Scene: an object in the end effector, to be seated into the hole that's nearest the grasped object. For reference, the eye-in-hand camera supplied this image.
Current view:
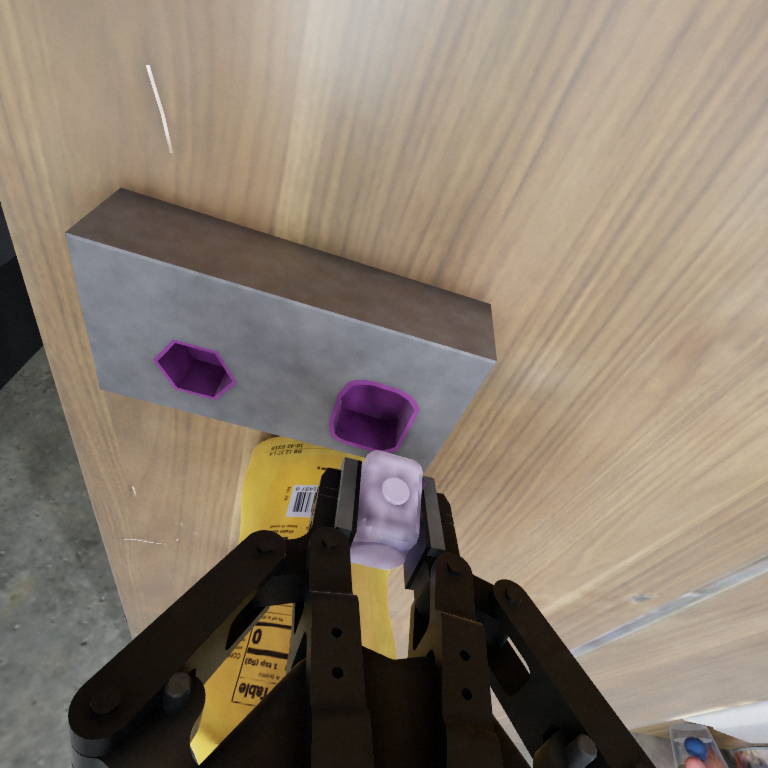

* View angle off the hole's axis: 50 deg
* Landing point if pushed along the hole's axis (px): (391, 424)
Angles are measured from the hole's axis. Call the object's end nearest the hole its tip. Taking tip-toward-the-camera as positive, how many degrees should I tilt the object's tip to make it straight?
-4 degrees
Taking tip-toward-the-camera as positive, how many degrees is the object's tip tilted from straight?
4 degrees
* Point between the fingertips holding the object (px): (381, 496)
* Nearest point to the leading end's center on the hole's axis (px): (364, 466)
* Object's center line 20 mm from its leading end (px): (380, 519)
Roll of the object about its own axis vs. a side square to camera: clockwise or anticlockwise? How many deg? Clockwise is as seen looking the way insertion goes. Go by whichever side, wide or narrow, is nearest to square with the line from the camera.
14 deg clockwise
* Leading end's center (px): (385, 471)
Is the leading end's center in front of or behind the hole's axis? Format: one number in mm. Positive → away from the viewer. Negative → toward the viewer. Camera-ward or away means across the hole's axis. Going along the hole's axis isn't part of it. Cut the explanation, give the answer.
2
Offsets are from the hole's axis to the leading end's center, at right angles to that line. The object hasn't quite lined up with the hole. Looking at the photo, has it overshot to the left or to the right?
It has overshot to the right.
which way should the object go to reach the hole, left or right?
left
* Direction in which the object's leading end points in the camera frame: [0.10, -0.74, 0.66]
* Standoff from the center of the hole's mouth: 24 mm
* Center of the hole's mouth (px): (371, 419)
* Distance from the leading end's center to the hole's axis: 9 mm
